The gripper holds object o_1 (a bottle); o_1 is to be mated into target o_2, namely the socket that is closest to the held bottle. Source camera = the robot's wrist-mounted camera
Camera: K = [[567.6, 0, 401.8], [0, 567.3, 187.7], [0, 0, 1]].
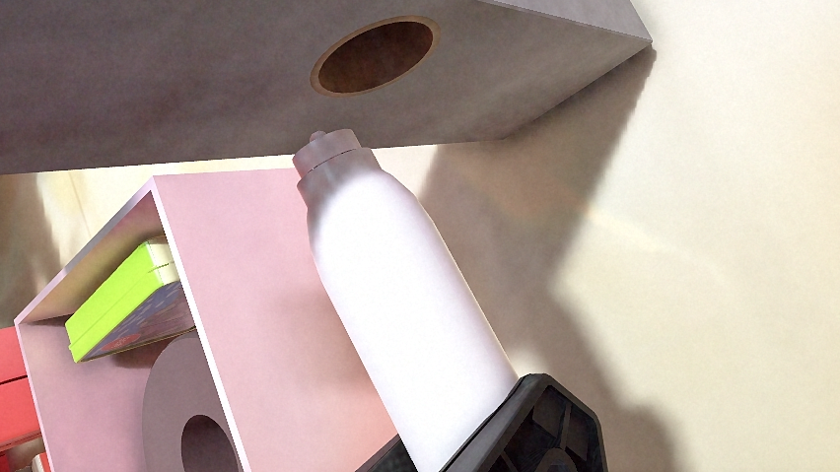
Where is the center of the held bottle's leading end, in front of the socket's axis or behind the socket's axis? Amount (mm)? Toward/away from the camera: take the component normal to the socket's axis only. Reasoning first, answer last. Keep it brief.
Leading end at (315, 132), socket at (376, 60)
Gap along the axis ≈ 7.9 mm
Pushed straight in, it lands at (300, 96)
Its miss has a component of 5.0 px away from the viewer
Scale that way ≈ 2.33 px/mm
Offset = 5.0 / 2.33 = 2.1 mm
=> 2.1 mm behind

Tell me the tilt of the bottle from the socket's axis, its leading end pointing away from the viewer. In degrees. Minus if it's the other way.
-5

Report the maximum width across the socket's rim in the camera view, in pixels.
123

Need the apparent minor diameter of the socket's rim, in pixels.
55

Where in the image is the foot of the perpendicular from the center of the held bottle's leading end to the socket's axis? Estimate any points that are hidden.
(392, 95)

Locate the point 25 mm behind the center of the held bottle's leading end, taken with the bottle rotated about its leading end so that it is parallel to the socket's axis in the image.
(363, 254)

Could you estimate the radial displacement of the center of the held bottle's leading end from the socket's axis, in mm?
16.1
